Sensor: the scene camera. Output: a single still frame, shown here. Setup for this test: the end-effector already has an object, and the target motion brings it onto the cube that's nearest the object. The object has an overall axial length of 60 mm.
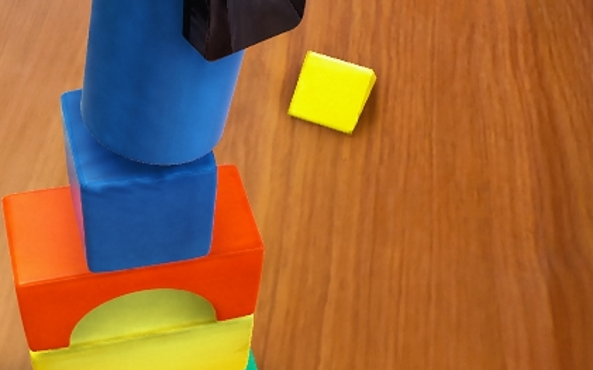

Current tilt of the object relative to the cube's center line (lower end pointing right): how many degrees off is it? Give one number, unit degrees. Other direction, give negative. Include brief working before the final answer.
Lower end at (152, 118)
20 mm back along its center line: (166, 36)
If it were straight, that would be at (152, 40)
The difference has a component of 15.0 px right
At about 5.21 px/mm, that's 15.0 / 5.21 = 2.9 mm
Its top leans asin(2.9 / 20) = 8° that way, so its lower end points left
Answer: -8
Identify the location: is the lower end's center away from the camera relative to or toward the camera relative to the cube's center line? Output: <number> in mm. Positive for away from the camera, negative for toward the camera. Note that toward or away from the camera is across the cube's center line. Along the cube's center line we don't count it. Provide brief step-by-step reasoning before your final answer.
Lower end at (152, 118), cube at (136, 127)
Gap along the axis ≈ 3.7 mm
Pushed straight on, it lands at (152, 131)
Its miss has a component of 4.3 px toward the camera
Scale that way ≈ 3.32 px/mm
Offset = 4.3 / 3.32 = 1.3 mm
Answer: -1.3
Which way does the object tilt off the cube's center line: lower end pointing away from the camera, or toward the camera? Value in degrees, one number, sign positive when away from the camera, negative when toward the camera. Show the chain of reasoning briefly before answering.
Lower end at (152, 118)
20 mm back along its center line: (166, 36)
If it were straight, that would be at (152, 40)
The difference has a component of 4.4 px away from the camera
At about 3.41 px/mm, that's 4.4 / 3.41 = 1.3 mm
Its top leans asin(1.3 / 20) = 4° that way, so its lower end points toward the camera
Answer: -4
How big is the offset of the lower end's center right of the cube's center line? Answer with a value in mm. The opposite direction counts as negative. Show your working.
Lower end at (152, 118), cube at (136, 127)
Gap along the axis ≈ 3.7 mm
Pushed straight on, it lands at (152, 131)
Its miss has a component of 15.7 px right
Scale that way ≈ 4.68 px/mm
Offset = 15.7 / 4.68 = 3.4 mm
Answer: 3.4
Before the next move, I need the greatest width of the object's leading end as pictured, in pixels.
144 px
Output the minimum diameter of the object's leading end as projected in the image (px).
90 px
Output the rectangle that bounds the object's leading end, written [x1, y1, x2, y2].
[80, 73, 222, 167]
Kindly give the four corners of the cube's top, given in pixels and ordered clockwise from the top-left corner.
(57, 88), (188, 72), (220, 167), (79, 188)
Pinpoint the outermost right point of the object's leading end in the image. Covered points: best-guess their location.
(222, 126)
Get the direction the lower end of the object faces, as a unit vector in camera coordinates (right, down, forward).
[-0.19, 0.60, 0.78]
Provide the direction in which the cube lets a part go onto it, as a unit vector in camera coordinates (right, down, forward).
[-0.05, 0.55, 0.84]
